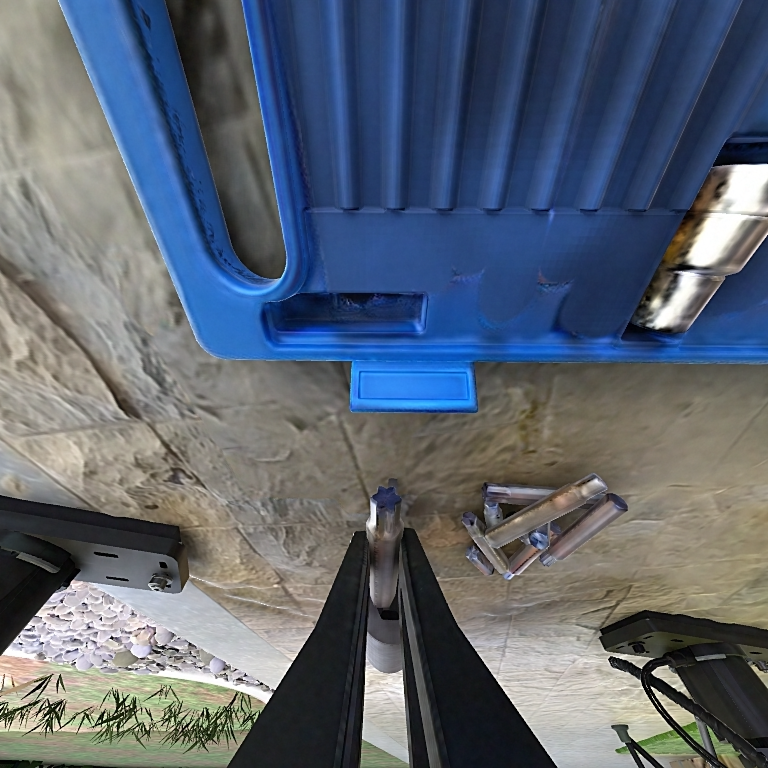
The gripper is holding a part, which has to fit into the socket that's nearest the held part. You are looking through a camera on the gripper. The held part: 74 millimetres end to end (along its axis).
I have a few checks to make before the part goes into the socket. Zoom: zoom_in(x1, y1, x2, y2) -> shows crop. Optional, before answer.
zoom_in(310, 530, 430, 650)
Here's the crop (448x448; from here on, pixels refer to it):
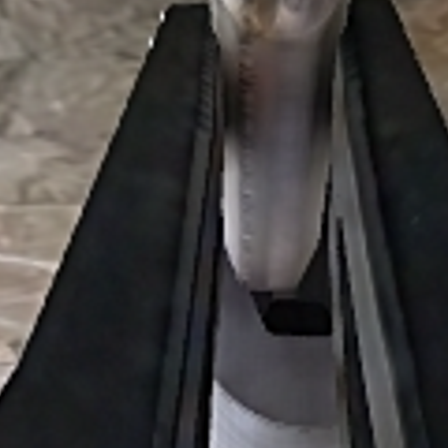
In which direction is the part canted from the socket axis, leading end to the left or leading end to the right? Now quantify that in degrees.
0.8° left
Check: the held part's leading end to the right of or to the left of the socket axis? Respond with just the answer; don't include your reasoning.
Left
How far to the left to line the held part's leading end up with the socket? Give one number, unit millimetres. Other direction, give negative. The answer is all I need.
-3
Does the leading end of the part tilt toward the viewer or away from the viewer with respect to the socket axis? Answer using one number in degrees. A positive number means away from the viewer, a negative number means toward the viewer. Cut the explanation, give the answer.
3.4
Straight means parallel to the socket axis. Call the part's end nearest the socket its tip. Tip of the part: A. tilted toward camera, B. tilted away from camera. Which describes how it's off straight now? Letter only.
B
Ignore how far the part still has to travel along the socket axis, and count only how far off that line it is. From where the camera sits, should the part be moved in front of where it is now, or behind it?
in front
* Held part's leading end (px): (270, 239)
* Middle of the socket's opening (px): (300, 266)
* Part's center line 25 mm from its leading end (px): (273, 154)
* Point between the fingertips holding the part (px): (276, 40)
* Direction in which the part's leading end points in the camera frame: [-0.02, 0.80, 0.60]
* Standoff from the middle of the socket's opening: 1 mm
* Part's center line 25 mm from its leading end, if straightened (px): (270, 137)
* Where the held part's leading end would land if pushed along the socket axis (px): (270, 244)
